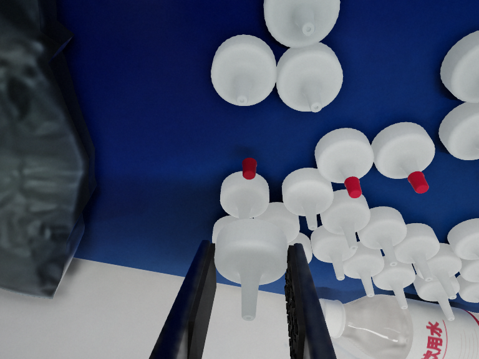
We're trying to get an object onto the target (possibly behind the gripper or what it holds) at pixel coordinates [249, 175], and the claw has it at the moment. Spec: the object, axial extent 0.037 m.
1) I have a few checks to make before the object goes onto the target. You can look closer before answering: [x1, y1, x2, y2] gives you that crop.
[180, 150, 340, 310]
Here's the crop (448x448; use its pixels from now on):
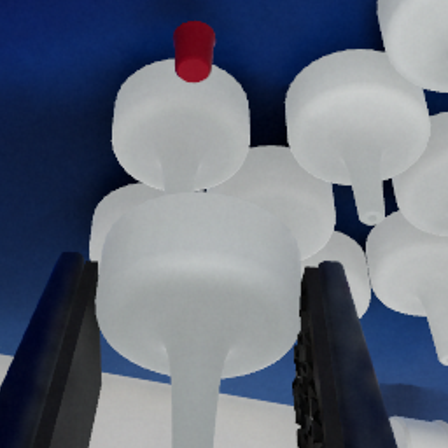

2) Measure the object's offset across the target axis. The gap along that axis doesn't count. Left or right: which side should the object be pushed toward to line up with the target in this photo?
left

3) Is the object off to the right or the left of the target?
It's off to the right.

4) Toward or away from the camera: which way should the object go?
Toward the camera

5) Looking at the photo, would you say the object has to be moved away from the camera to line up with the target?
No
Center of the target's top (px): (193, 71)
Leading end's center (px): (201, 258)
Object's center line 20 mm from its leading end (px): (196, 362)
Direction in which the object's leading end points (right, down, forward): [0.06, -0.65, 0.76]
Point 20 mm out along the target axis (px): (191, 147)
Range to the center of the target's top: 17.7 cm

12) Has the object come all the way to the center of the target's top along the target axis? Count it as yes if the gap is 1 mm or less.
No
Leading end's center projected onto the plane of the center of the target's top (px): (202, 123)
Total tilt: 2°
